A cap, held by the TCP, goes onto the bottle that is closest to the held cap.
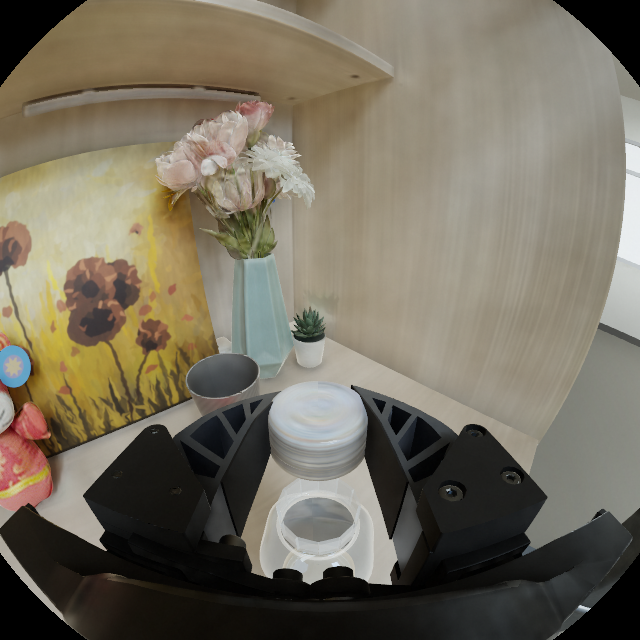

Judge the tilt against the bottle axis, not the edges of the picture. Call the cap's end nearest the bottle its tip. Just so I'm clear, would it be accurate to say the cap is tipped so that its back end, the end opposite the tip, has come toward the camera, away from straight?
No

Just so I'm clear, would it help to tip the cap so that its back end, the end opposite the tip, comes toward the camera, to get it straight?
Yes

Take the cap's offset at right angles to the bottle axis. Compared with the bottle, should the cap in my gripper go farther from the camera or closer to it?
It should go closer to the camera.

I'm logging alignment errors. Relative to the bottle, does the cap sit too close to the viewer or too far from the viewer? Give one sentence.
It sits too far from the viewer.
